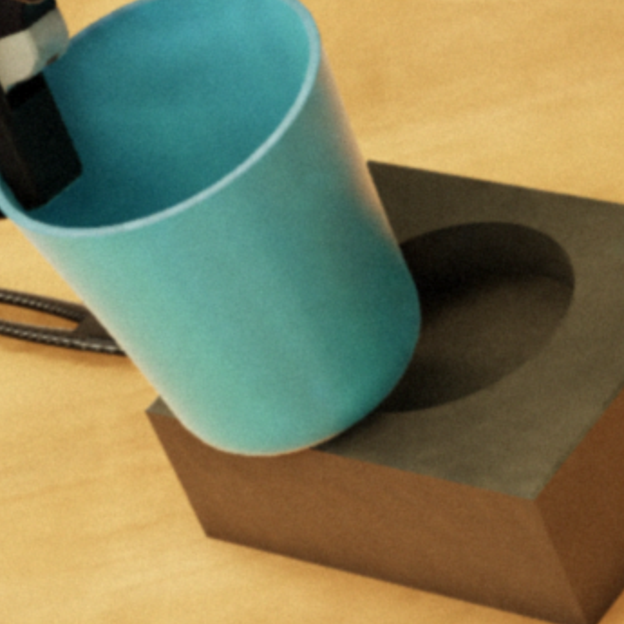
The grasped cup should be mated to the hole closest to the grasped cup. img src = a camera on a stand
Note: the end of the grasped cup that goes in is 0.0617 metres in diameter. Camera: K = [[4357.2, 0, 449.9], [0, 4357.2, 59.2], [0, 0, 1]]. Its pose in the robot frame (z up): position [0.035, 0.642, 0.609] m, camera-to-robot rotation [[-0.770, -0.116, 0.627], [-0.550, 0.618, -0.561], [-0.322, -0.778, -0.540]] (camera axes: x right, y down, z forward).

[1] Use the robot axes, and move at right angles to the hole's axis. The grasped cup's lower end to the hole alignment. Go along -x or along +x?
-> -x

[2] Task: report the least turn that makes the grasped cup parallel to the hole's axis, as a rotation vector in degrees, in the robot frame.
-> [5, 0, 0]

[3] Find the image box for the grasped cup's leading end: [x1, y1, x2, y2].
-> [196, 280, 418, 460]

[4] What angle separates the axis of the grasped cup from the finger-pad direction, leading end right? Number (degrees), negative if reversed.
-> -8

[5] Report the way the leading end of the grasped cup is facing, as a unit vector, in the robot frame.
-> [-0.01, -0.09, -1.00]

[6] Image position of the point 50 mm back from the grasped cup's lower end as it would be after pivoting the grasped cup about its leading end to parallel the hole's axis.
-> (228, 198)

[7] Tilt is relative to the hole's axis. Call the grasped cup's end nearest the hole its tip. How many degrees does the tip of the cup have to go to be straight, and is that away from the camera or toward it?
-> 3°, toward the camera

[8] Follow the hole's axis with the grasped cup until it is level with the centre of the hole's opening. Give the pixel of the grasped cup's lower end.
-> (311, 377)

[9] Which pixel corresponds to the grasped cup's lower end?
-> (307, 368)

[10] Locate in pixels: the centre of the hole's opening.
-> (438, 315)

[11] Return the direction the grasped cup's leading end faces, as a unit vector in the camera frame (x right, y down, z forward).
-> [0.38, 0.72, 0.59]

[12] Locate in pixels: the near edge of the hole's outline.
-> (475, 392)

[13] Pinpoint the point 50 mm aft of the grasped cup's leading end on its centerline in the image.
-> (215, 212)

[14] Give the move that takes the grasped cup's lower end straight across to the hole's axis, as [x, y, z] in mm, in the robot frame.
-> [-18.5, -25.9, 0.0]

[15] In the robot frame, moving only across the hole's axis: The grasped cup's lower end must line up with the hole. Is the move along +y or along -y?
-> -y
